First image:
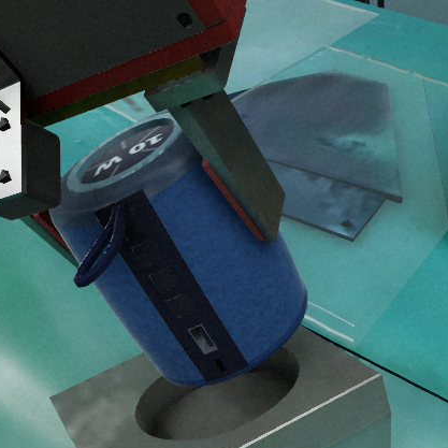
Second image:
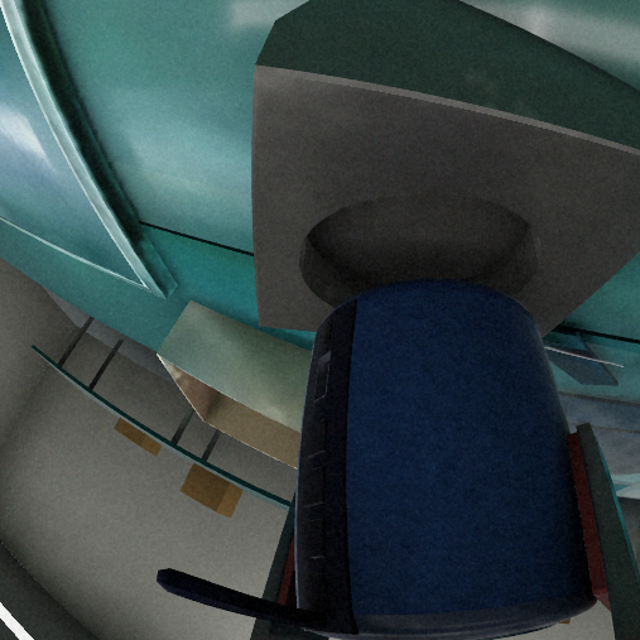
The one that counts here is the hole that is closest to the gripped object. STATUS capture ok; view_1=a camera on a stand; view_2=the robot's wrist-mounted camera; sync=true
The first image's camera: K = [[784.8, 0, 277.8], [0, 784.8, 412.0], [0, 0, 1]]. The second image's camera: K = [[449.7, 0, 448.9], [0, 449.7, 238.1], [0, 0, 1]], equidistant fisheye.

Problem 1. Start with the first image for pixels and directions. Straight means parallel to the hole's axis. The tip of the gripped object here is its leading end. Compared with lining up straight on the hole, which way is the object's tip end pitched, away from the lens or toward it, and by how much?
Away from the lens, 6°
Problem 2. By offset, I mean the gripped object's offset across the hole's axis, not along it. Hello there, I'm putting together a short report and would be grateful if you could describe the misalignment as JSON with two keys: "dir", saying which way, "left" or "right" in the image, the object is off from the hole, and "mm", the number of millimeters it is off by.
{"dir": "right", "mm": 15.5}
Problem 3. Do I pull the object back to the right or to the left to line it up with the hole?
left
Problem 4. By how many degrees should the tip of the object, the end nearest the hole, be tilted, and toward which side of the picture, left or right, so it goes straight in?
10° to the left
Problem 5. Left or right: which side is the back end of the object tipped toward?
Left
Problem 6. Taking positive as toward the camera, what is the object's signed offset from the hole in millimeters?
-10.3 mm
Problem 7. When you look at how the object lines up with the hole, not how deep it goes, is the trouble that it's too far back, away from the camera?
Yes
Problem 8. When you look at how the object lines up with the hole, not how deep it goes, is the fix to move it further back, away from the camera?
No
